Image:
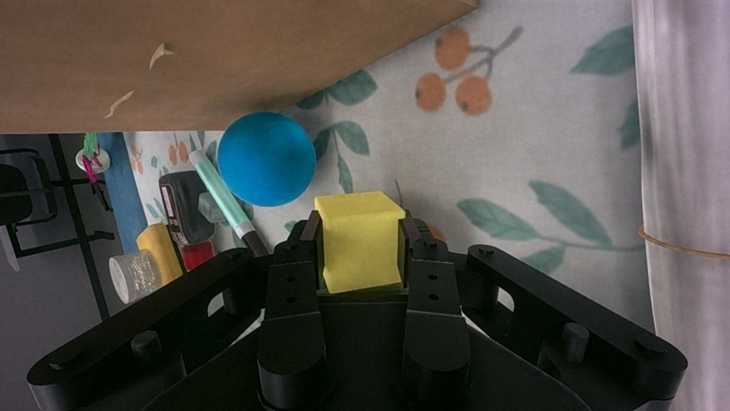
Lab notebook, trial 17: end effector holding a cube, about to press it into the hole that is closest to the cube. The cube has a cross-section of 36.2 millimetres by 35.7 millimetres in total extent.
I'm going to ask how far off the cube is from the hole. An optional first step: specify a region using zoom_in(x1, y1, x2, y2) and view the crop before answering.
zoom_in(290, 180, 450, 340)
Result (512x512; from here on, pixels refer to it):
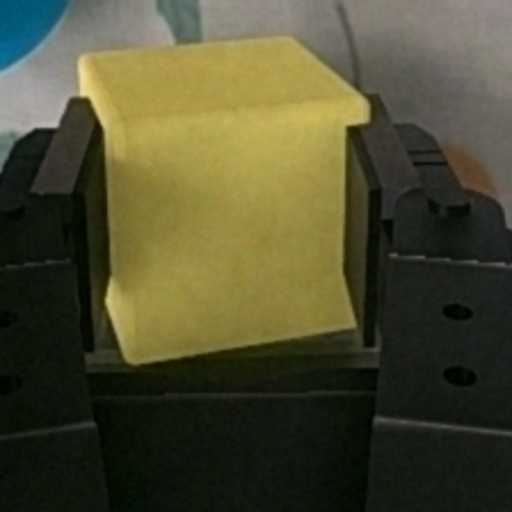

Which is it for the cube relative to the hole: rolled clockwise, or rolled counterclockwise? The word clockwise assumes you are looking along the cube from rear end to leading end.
Counterclockwise

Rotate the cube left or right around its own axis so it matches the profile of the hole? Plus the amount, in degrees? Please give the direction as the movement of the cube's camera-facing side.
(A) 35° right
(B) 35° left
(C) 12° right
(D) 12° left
D

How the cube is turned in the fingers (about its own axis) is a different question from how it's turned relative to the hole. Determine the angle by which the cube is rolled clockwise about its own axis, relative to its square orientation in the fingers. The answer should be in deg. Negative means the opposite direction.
-15

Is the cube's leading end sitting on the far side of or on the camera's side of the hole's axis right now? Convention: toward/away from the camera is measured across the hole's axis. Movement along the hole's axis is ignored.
Camera's side

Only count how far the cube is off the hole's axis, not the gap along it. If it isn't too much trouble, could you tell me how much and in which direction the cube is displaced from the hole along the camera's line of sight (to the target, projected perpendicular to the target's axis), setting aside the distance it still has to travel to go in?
4.6 mm toward the camera

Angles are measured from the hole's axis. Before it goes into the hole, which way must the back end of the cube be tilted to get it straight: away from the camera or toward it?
The back end must be tilted 2° away from the camera.

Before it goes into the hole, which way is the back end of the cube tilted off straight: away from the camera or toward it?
The back end is tilted 2° toward the camera.

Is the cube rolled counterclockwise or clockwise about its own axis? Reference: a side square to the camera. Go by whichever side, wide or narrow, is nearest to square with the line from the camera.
Counterclockwise

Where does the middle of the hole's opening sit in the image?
[217, 284]

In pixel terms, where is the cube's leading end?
[218, 290]

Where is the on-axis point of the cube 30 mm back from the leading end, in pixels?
[215, 111]

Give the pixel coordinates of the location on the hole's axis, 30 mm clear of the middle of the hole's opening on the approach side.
[216, 108]

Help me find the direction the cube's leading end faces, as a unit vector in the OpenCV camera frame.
[0.01, 0.95, 0.30]

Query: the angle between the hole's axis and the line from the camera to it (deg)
64°

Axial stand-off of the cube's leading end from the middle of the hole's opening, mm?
1.3 mm

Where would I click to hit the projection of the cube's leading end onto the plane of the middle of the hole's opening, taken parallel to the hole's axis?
[218, 297]
